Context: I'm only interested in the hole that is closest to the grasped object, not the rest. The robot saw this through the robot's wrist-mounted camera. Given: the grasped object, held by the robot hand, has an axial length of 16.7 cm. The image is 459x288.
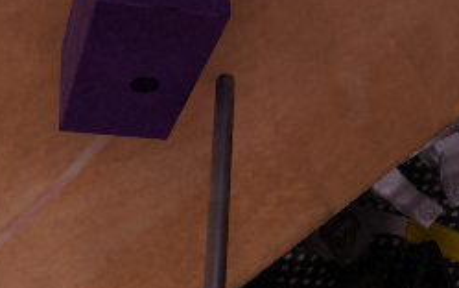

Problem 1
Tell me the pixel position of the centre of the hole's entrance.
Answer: [145, 84]

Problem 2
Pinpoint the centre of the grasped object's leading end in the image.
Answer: [225, 77]

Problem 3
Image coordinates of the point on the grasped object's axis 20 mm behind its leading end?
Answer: [222, 149]

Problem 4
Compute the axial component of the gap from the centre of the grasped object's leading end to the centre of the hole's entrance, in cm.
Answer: 0.16

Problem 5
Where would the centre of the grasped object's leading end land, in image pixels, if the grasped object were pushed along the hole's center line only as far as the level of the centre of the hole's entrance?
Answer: [225, 71]

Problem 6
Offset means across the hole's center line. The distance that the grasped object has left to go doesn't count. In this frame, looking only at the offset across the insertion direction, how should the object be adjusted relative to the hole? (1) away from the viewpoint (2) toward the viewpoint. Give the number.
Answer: 1

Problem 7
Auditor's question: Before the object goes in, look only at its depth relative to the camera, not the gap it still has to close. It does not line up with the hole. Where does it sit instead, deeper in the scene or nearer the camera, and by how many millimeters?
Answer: Nearer the camera, 3.4 mm

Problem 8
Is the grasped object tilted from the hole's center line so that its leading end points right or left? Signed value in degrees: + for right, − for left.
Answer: +7

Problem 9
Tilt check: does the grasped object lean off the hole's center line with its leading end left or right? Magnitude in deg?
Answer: 7 degrees right

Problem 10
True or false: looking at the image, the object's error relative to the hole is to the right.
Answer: True

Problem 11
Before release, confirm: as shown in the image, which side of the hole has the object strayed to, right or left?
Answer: Right
